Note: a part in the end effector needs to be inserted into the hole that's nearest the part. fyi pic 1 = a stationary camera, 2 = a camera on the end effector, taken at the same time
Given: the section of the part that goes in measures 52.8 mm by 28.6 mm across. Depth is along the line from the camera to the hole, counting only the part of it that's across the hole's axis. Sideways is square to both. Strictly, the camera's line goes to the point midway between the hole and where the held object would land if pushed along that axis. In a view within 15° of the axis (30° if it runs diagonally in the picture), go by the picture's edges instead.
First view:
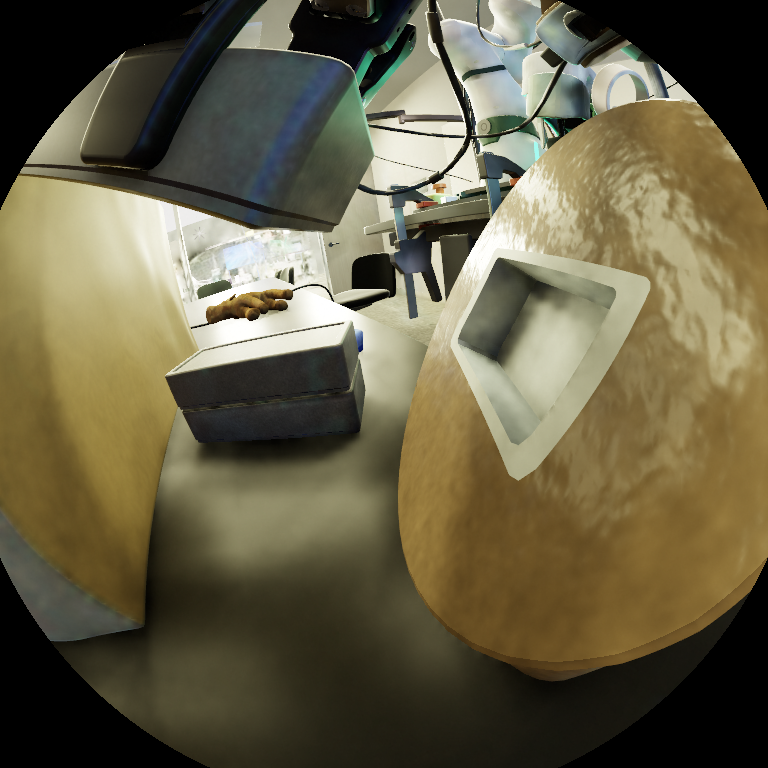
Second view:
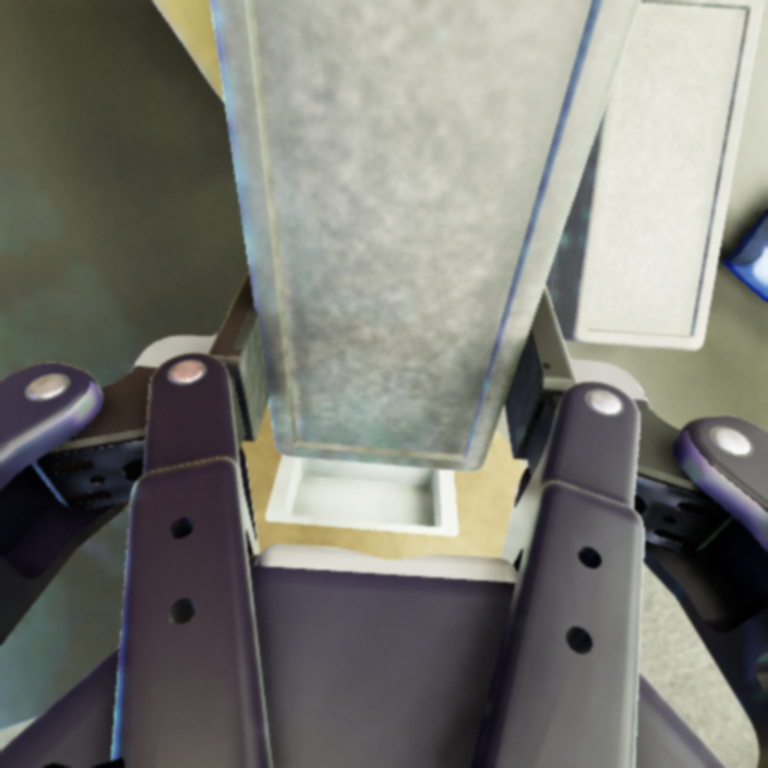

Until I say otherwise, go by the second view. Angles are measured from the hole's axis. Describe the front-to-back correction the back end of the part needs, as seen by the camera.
Leaning away from the camera
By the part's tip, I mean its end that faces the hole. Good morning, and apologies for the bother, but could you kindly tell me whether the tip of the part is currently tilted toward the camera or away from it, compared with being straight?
Away
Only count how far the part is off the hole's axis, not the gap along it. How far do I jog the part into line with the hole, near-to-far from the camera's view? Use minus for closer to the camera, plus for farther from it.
+15.1 mm
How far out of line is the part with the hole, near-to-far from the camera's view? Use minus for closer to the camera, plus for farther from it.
-15.1 mm
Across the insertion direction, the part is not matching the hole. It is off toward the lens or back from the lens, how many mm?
Toward the lens, 15.1 mm.
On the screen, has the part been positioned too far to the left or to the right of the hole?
It has been positioned too far to the right.
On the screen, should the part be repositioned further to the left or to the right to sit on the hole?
It should be repositioned further to the left.
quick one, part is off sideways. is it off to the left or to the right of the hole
to the right
